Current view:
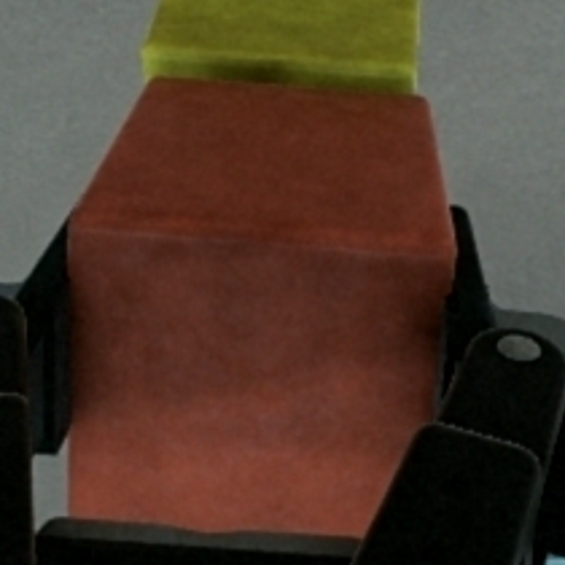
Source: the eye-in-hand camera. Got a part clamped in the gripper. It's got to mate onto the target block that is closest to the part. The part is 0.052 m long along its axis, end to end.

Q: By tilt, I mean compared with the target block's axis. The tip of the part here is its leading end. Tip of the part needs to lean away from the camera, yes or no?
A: No
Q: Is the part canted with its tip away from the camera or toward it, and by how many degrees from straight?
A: Tip away from the camera, 23.5°
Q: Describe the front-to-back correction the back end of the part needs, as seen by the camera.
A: Leaning away from the camera
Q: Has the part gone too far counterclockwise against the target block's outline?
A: No
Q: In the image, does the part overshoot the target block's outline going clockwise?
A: Yes.
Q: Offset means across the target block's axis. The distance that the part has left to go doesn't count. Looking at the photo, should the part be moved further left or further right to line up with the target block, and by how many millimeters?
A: Further left, 3 mm
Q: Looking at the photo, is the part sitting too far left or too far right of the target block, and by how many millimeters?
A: Too far right, 3 mm
